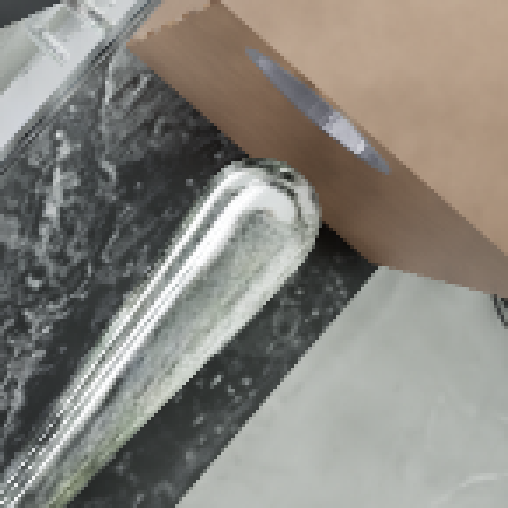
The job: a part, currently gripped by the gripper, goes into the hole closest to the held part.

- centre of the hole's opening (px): [317, 110]
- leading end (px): [299, 173]
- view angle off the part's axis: 78°
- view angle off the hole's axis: 73°
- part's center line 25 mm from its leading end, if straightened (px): [210, 278]
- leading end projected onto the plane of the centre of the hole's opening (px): [329, 137]

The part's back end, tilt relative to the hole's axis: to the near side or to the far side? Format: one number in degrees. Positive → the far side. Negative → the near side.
1

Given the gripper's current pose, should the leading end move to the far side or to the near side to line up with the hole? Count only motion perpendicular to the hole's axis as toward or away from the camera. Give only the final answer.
near side

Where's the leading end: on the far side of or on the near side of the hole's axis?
far side

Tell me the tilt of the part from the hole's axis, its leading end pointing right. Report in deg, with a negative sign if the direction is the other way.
0

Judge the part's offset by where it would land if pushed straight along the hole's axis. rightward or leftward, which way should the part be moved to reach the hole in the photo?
leftward

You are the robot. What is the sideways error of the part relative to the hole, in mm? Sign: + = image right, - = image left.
+4.5 mm
